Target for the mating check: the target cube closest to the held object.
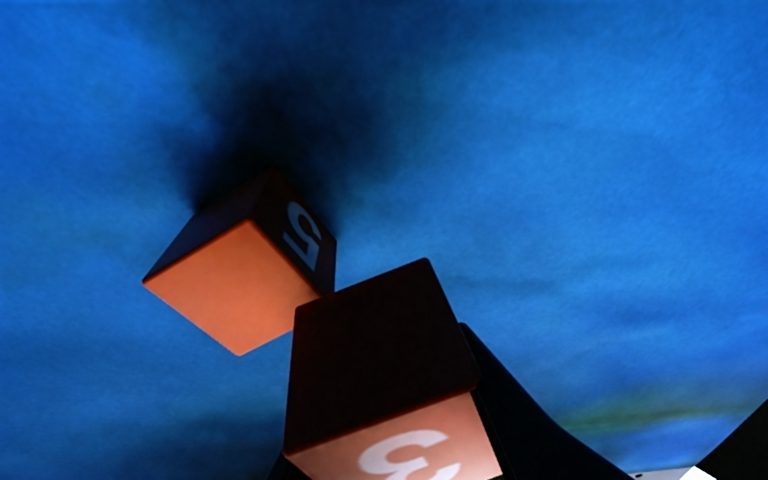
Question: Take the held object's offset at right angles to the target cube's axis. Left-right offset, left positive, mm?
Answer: -32 mm
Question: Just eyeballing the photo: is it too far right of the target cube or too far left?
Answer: It's too far right.
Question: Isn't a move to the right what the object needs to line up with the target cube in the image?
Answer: No
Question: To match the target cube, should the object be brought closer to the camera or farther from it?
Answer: Closer
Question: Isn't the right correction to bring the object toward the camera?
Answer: Yes
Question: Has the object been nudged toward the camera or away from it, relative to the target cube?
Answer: Away from it
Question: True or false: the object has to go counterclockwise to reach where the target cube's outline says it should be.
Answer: True.
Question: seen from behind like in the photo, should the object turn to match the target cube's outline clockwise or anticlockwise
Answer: anticlockwise
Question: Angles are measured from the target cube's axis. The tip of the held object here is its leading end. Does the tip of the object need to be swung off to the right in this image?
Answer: Yes.
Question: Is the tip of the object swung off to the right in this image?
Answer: No.
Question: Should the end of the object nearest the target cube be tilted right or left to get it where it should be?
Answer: right
